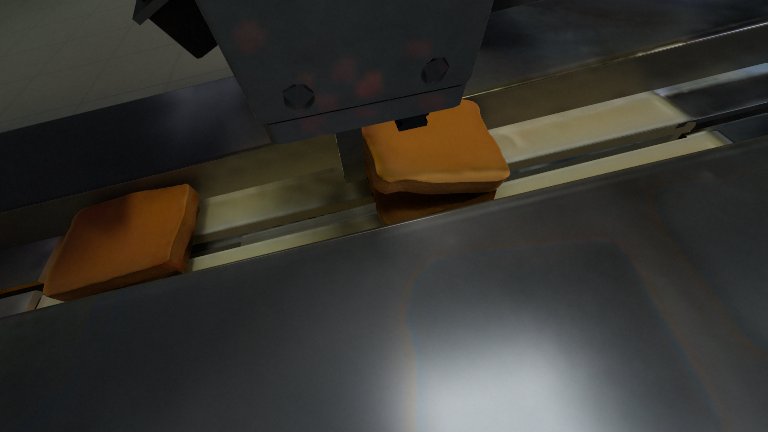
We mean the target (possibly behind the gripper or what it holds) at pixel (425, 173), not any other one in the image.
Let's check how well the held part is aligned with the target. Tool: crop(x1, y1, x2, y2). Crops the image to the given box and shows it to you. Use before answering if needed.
crop(330, 60, 550, 280)
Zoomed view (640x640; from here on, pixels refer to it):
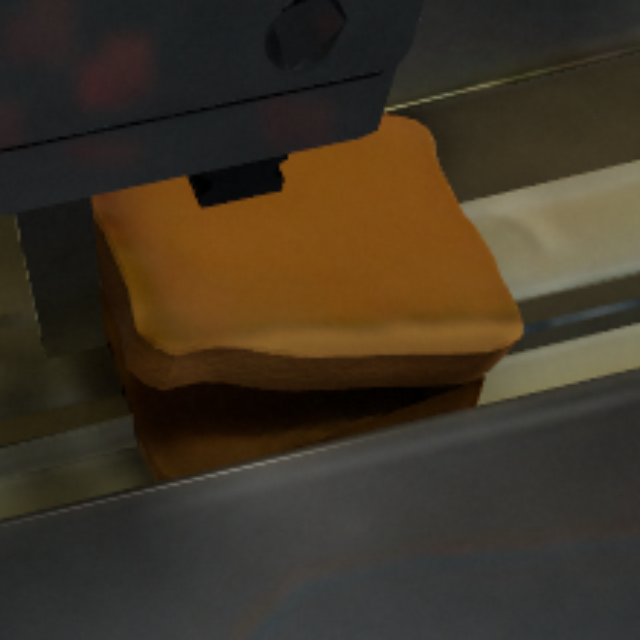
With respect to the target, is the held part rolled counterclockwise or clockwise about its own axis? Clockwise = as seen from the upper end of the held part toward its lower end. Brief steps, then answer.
Across its lower end, its midline runs from x=78, y=259 to x=449, y=261
Matched to the target, that would run from x=82, y=273 to x=443, y=249
So it's rolled about 5° clockwise
=> Clockwise
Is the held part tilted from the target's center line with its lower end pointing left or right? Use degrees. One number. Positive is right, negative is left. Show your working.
Lower end at x=276, y=260
10 mm back along its center line: x=290, y=228
If it were straight, that would be at x=275, y=227
The difference has a component of 15.1 px right
At about 4.6 px/mm, that's 15.1 / 4.6 = 3.3 mm
Its upper end leans asin(3.3 / 10) = 19° that way, so its lower end points left
=> -19
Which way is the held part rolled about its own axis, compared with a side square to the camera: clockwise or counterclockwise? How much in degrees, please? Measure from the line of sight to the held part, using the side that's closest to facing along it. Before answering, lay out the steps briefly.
Across its lower end, its midline runs from x=78, y=259 to x=449, y=261
Square to the camera, that would run from x=94, y=180 to x=461, y=342
So it's rolled about 33° counterclockwise
=> 33° counterclockwise
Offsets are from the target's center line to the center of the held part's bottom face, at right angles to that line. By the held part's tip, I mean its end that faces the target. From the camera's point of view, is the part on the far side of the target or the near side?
The far side
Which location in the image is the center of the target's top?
x=277, y=330
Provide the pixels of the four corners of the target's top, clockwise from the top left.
x=86, y=286, x=375, y=198, x=503, y=382, x=157, y=492
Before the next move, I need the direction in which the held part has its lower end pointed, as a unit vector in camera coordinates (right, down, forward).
[-0.20, 0.52, 0.83]
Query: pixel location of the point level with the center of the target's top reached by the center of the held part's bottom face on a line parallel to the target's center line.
x=277, y=319
